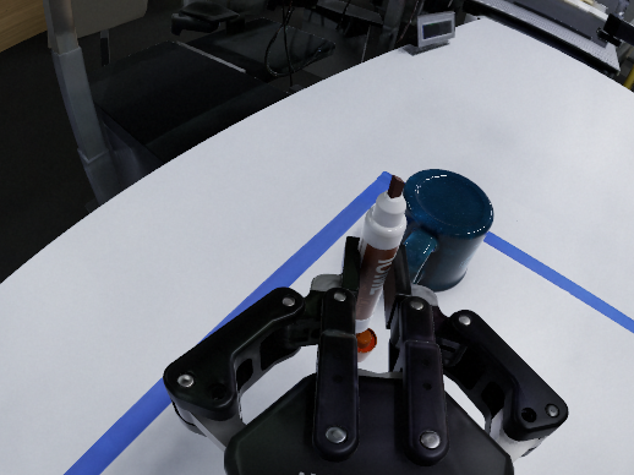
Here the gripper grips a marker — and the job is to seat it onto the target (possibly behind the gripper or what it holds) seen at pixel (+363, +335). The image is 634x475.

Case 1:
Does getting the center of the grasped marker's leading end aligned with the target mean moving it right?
Yes
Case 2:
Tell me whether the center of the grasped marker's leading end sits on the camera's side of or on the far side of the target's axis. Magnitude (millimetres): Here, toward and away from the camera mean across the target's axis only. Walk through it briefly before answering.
Leading end at [355, 320], target at [363, 335]
Gap along the axis ≈ 4.4 mm
Pushed straight on, it lands at [354, 323]
Its miss has a component of 8.3 px away from the camera
Scale that way ≈ 1.45 px/mm
Offset = 8.3 / 1.45 = 5.7 mm
Final answer: Far side, 5.7 mm
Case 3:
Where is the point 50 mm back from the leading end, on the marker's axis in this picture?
[369, 274]
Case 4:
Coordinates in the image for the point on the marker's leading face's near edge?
[350, 332]
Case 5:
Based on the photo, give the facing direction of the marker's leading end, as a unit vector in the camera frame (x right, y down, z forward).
[-0.18, 0.68, 0.71]
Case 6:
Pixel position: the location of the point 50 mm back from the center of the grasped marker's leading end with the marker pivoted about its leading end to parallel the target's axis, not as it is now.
[369, 274]
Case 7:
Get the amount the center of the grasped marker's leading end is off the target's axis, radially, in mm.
9.6 mm
